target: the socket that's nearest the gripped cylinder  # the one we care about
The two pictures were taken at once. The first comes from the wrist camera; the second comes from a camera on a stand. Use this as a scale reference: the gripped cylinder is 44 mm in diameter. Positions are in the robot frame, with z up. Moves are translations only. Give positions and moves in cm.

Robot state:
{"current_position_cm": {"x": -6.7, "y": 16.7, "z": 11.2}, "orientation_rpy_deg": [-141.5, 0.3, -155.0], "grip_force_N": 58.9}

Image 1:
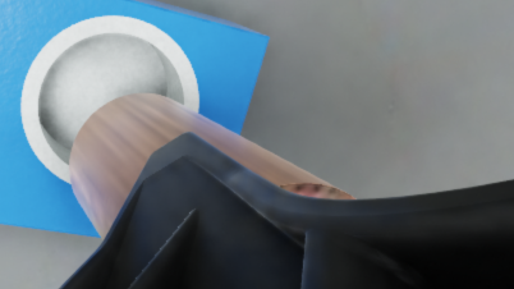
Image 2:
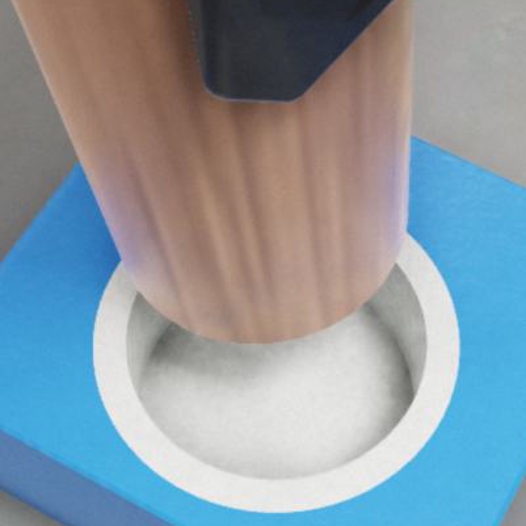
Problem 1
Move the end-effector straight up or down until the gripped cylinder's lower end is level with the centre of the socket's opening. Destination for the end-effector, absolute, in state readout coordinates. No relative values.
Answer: {"x": -6.7, "y": 16.7, "z": 10.4}
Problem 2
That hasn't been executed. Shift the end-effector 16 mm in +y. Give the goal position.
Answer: {"x": -6.7, "y": 18.3, "z": 11.2}
